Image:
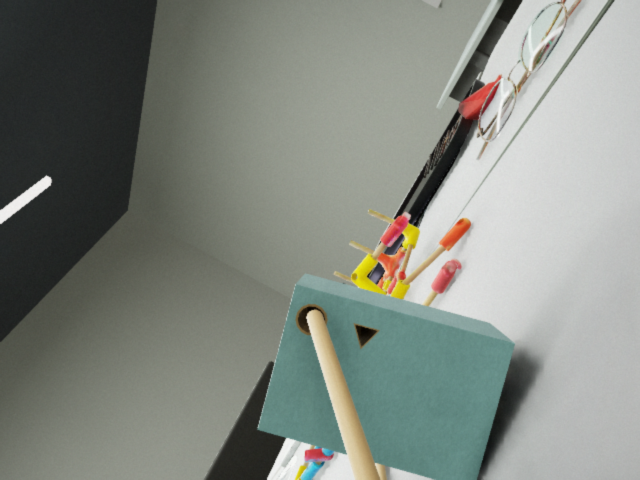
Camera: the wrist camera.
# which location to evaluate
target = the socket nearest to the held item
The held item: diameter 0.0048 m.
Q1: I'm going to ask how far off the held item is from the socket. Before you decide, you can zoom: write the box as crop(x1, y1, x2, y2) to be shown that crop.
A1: crop(230, 260, 360, 390)
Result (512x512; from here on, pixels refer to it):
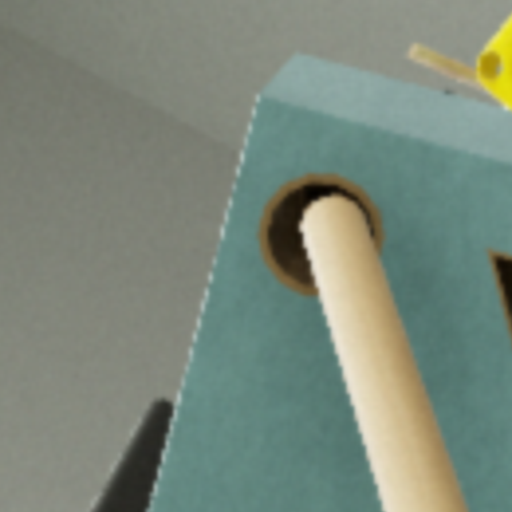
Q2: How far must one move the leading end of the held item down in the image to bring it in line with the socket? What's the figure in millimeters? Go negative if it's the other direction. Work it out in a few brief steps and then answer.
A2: Leading end at [332, 222], socket at [321, 235]
Gap along the axis ≈ 16.7 mm
Pushed straight in, it lands at [345, 190]
Its miss has a component of 45.6 px up in the image
Scale that way ≈ 12.31 px/mm
Offset = 45.6 / 12.31 = 3.7 mm
So: 3.7
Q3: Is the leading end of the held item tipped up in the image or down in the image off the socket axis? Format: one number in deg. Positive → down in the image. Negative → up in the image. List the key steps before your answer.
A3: Leading end at [332, 222]
30 mm back along its center line: [403, 441]
If it were straight, that would be at [300, 297]
The difference has a component of 150.6 px down in the image
At about 15.82 px/mm, that's 150.6 / 15.82 = 9.5 mm
Its tail end leans asin(9.5 / 30) = 18° that way, so its leading end points up in the image
So: -18
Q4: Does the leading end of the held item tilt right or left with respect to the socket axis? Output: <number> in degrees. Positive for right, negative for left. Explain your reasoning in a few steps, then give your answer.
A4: Leading end at [332, 222]
30 mm back along its center line: [403, 441]
If it were straight, that would be at [300, 297]
The difference has a component of 101.3 px right
At about 15.91 px/mm, that's 101.3 / 15.91 = 6.4 mm
Its tail end leans asin(6.4 / 30) = 12° that way, so its leading end points left
So: -12
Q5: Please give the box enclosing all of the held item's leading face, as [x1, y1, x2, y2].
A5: [300, 193, 363, 250]
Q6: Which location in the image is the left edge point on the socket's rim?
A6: [267, 234]
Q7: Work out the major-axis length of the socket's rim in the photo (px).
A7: 107
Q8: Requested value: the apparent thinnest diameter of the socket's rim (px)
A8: 104
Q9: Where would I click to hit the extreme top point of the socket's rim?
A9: [320, 181]
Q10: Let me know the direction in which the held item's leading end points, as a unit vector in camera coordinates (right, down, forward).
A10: [-0.16, -0.35, 0.92]
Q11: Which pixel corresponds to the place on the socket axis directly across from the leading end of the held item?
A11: [305, 271]
